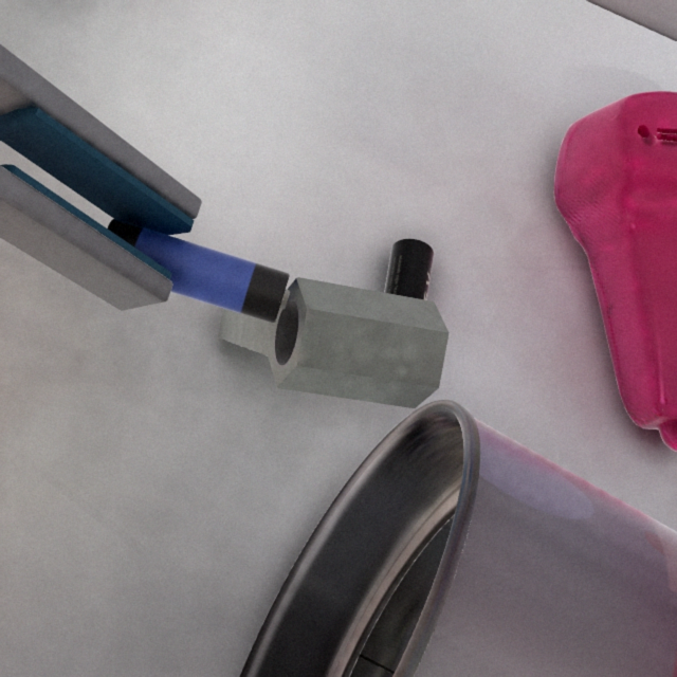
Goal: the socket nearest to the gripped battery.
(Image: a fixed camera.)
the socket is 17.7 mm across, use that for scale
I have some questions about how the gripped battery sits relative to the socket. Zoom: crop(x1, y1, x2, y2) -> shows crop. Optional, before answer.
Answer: crop(110, 190, 370, 450)
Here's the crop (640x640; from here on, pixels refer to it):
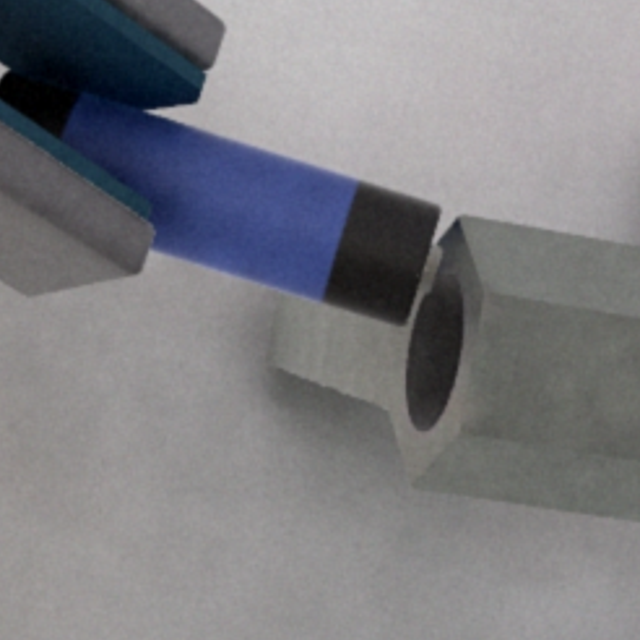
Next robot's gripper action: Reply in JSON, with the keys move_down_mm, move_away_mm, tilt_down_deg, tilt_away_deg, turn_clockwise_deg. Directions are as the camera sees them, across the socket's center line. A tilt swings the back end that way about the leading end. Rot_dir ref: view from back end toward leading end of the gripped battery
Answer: {"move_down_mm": 8.5, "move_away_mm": 0.7, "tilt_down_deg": 8, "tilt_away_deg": -18, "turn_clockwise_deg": 0}
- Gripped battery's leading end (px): (436, 271)
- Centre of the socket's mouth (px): (434, 351)
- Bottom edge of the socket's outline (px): (420, 432)
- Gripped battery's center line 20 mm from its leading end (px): (259, 216)
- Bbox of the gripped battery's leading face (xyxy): [418, 211, 455, 331]
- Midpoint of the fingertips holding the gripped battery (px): (124, 159)
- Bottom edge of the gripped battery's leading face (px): (418, 331)
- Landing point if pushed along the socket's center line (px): (449, 273)
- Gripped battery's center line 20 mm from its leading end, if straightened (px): (260, 240)
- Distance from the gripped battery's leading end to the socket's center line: 8.5 mm
